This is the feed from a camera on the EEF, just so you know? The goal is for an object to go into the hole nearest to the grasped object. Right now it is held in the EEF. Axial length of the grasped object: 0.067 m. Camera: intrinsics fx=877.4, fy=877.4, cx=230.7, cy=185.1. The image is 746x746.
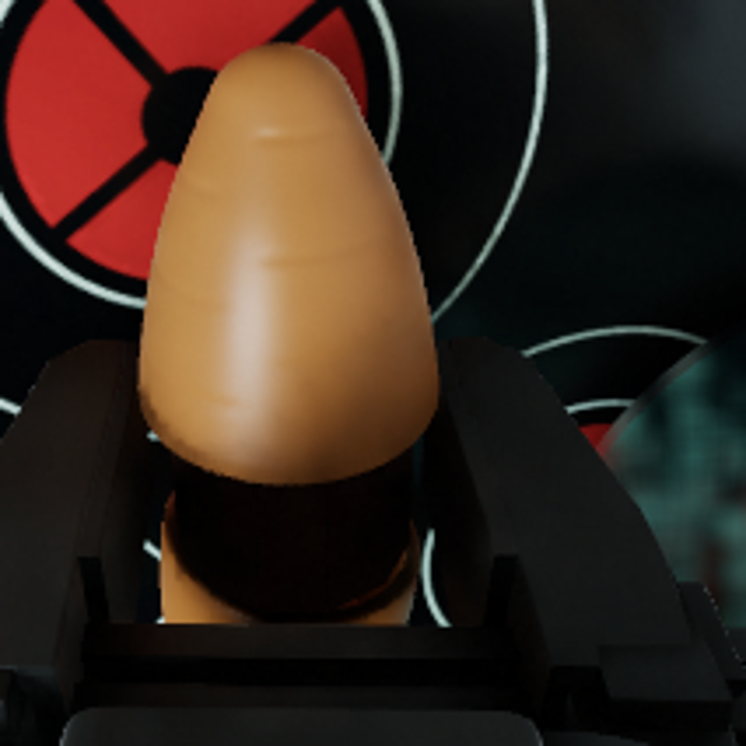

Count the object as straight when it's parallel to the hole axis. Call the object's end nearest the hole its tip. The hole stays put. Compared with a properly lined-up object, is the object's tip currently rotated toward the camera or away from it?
The tip is rotated 5° away from the camera.
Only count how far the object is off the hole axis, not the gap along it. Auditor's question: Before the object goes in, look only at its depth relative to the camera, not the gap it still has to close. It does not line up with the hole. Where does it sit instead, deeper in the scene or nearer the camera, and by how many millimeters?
Nearer the camera, 5.1 mm
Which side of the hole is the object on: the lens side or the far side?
the lens side
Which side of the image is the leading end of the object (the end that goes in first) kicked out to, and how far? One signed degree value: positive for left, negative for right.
-7°
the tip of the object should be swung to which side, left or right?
left
